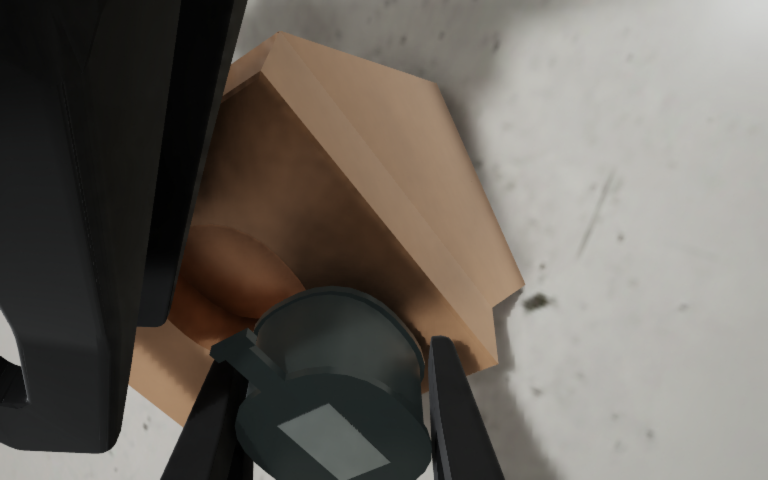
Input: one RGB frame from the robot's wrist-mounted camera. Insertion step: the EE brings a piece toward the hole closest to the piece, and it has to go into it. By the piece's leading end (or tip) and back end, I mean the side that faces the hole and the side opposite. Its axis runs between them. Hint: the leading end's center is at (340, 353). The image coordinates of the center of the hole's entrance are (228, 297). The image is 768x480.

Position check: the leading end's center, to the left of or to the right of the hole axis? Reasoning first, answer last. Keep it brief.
Leading end at (340, 353), hole at (228, 297)
Gap along the axis ≈ 7.6 mm
Pushed straight in, it lands at (343, 325)
Its miss has a component of 118.3 px right
Scale that way ≈ 5.19 px/mm
Offset = 118.3 / 5.19 = 22.8 mm
Final answer: Right
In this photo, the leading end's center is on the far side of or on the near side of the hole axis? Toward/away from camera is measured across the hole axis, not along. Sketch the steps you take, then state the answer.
Leading end at (340, 353), hole at (228, 297)
Gap along the axis ≈ 7.6 mm
Pushed straight in, it lands at (343, 325)
Its miss has a component of 2.6 px to the far side
Scale that way ≈ 3.72 px/mm
Offset = 2.6 / 3.72 = 0.7 mm
Final answer: Far side
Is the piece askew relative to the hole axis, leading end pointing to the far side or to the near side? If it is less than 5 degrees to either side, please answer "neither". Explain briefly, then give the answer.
Leading end at (340, 353)
20 mm back along its center line: (335, 442)
If it were straight, that would be at (327, 443)
The difference has a component of 1.9 px to the near side
At about 3.8 px/mm, that's 1.9 / 3.8 = 0.5 mm
Its back end leans asin(0.5 / 20) = 1° that way, so its leading end points to the far side
Final answer: neither
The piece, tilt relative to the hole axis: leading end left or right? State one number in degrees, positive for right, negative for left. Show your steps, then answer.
Leading end at (340, 353)
20 mm back along its center line: (335, 442)
If it were straight, that would be at (327, 443)
The difference has a component of 7.4 px right
At about 6.08 px/mm, that's 7.4 / 6.08 = 1.2 mm
Its back end leans asin(1.2 / 20) = 3° that way, so its leading end points left
Final answer: -3
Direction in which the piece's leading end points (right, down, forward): [-0.02, -0.60, 0.80]
